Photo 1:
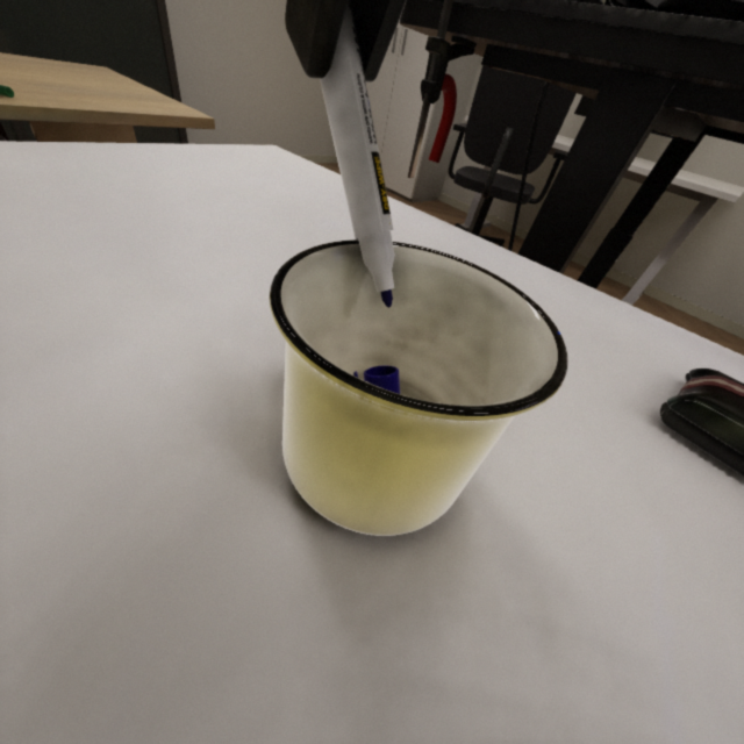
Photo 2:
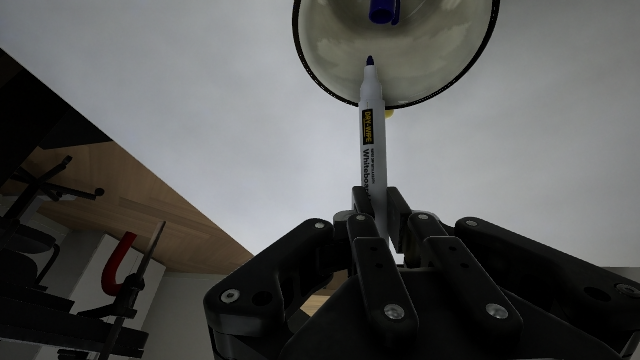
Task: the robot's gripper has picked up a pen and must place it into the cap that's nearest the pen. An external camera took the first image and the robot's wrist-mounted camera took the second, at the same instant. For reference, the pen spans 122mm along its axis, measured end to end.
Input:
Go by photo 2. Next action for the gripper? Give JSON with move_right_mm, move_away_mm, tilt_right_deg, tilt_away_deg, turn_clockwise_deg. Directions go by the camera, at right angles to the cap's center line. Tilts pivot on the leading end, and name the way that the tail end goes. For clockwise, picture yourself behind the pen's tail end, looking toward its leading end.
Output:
{"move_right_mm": 4.7, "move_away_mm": 3.2, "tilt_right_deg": -7, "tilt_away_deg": -3, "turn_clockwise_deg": 0}
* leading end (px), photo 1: (389, 307)
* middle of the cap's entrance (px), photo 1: (381, 370)
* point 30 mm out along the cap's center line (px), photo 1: (374, 301)
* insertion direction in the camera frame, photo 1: [0.09, 0.95, 0.31]
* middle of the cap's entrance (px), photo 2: (381, 16)
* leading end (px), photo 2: (369, 55)
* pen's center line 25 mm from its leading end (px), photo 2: (371, 96)
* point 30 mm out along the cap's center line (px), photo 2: (377, 63)
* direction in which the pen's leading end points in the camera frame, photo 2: [-0.02, -1.00, 0.06]
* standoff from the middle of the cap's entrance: 27 mm
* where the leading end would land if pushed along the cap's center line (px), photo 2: (373, 12)
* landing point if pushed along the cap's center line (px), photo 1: (393, 369)
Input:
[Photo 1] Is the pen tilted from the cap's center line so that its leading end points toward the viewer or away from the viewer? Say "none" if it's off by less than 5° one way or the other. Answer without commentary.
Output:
none
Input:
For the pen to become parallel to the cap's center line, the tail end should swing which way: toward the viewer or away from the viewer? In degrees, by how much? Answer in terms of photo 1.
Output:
2.1° away
